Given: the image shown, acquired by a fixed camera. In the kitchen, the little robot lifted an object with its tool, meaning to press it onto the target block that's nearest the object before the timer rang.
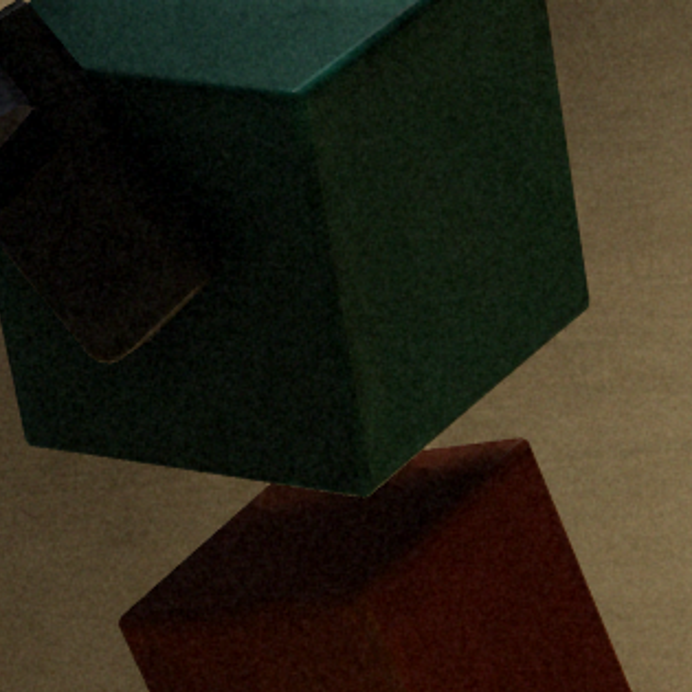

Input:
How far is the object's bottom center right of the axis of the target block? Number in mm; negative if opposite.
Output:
6.0
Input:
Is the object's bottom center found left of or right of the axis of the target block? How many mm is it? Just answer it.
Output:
6.0 mm right
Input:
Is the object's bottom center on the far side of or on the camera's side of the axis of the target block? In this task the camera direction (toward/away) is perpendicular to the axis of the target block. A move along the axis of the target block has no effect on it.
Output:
camera's side
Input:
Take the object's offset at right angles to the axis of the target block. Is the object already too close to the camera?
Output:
Yes
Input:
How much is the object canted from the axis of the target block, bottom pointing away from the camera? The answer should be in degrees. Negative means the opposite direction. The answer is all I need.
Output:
9
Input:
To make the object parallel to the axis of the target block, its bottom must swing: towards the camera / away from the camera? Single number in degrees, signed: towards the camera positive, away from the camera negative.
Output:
9
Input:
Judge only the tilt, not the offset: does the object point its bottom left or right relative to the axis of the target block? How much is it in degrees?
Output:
12° left
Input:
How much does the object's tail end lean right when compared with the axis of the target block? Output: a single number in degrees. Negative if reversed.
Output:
12
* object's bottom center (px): [311, 378]
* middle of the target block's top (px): [320, 526]
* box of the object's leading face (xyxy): [22, 265, 595, 503]
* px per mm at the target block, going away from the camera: 2.7
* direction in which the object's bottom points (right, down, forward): [0.15, 0.86, 0.49]
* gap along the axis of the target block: 18.8 mm
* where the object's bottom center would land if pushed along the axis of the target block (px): [370, 516]
